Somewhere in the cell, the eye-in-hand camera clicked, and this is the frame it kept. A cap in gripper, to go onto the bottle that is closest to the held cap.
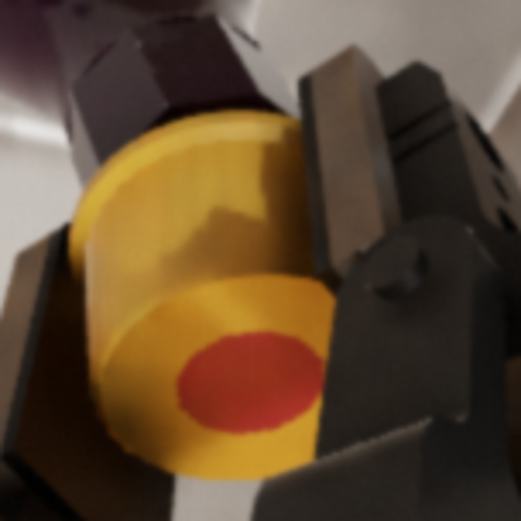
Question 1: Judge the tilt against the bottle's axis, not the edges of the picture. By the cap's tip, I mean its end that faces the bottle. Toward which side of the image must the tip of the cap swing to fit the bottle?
Left

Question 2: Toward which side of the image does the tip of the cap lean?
Right
